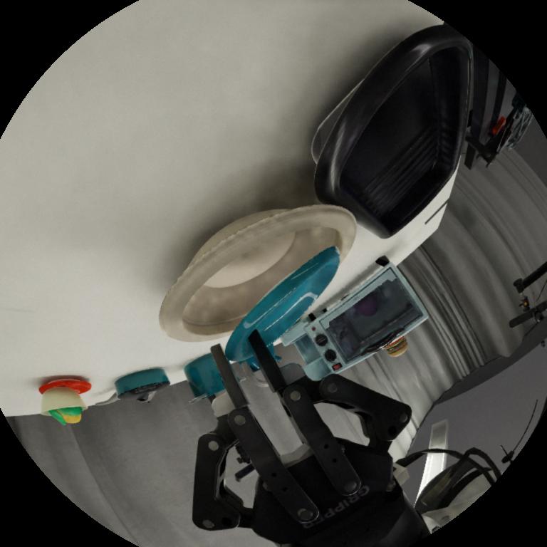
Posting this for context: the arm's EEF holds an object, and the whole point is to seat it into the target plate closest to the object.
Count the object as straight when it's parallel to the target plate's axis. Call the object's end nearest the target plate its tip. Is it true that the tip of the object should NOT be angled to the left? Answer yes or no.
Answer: yes

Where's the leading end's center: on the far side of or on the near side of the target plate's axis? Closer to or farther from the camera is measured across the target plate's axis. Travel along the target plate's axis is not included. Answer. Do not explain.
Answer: near side
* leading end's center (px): (279, 300)
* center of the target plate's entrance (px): (272, 292)
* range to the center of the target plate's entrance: 15.4 cm
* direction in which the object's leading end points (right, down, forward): [-0.67, -0.64, 0.37]
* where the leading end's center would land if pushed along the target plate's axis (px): (270, 286)
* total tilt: 13.4 deg
